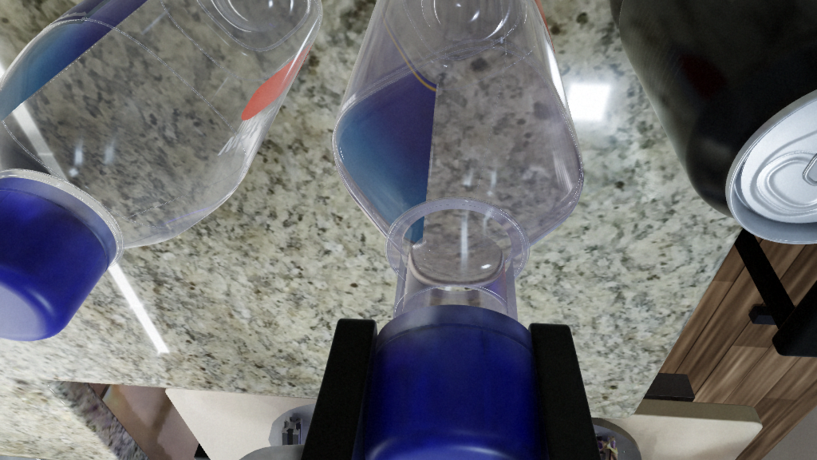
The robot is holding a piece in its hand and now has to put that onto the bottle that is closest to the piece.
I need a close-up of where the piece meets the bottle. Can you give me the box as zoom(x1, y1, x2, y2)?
zoom(290, 180, 570, 460)
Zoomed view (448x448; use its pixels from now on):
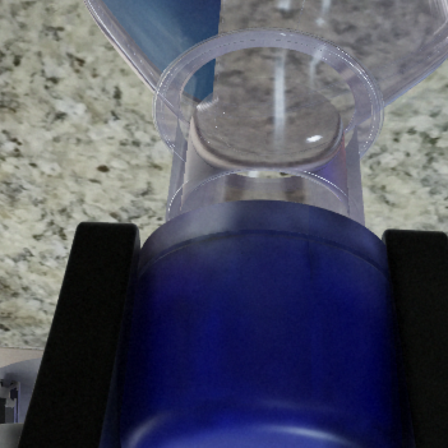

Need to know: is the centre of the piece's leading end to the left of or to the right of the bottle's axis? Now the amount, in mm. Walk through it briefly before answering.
Leading end at (264, 271), bottle at (263, 226)
Gap along the axis ≈ 6.9 mm
Pushed straight on, it lands at (265, 224)
Its miss has a component of 2.0 px to the right
Scale that way ≈ 7.92 px/mm
Offset = 2.0 / 7.92 = 0.3 mm
Answer: Right, 0.3 mm

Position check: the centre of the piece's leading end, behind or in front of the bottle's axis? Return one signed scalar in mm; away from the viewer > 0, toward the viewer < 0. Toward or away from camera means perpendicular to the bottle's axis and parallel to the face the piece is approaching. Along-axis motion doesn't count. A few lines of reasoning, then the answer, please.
Leading end at (264, 271), bottle at (263, 226)
Gap along the axis ≈ 6.9 mm
Pushed straight on, it lands at (265, 224)
Its miss has a component of 1.9 px toward the viewer
Scale that way ≈ 4.78 px/mm
Offset = 1.9 / 4.78 = 0.4 mm
Answer: -0.4

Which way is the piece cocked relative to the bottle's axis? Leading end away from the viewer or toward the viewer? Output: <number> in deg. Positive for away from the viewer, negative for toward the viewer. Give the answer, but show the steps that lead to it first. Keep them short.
Leading end at (264, 271)
20 mm back along its center line: (262, 441)
If it were straight, that would be at (261, 436)
The difference has a component of 5.1 px away from the viewer
At about 4.13 px/mm, that's 5.1 / 4.13 = 1.2 mm
Its tail end leans asin(1.2 / 20) = 3° that way, so its leading end points toward the viewer
Answer: -3

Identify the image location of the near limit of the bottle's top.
(265, 159)

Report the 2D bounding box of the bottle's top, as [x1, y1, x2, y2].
[165, 159, 366, 282]

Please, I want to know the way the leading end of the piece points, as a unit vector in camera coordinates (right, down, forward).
[0.08, -0.73, 0.68]

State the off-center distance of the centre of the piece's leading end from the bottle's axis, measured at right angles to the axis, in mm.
0.5 mm
